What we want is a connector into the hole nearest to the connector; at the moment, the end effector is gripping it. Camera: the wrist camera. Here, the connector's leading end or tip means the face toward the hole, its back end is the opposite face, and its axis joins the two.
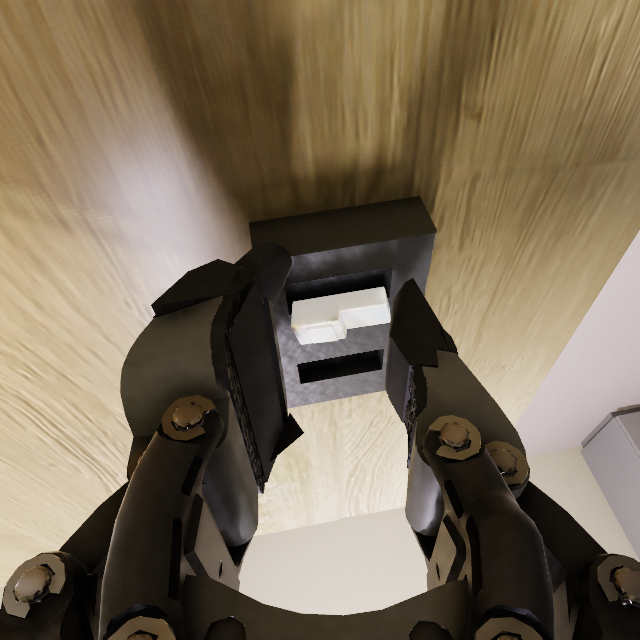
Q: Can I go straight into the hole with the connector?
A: Not yet. Swing the connector's back end 11° right, pivoting on its leading end. Twist it 13° clockwise, as seen from its back end. Then slide it straight in.
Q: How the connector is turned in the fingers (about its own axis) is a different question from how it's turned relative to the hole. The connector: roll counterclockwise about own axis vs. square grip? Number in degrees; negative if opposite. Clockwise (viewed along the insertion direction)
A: 12
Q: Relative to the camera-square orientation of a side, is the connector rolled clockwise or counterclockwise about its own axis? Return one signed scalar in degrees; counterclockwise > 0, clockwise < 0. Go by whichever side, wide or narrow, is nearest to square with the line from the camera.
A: 13
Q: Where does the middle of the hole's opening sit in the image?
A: (339, 291)
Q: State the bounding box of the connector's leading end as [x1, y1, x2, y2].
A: [292, 285, 389, 319]
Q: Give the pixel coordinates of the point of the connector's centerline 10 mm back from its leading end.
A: (341, 332)
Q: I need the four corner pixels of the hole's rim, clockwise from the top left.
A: (284, 284), (392, 266), (389, 298), (289, 315)
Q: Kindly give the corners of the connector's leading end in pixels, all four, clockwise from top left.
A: (292, 300), (384, 285), (389, 305), (301, 319)
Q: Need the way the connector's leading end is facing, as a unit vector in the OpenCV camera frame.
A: [0.01, -0.79, 0.61]
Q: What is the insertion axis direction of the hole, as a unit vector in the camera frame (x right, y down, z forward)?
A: [-0.18, -0.77, 0.61]
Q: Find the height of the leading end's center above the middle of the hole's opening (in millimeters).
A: 3.7 mm
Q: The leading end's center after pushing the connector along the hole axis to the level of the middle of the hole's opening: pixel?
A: (338, 293)
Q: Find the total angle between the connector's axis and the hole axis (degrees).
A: 11°
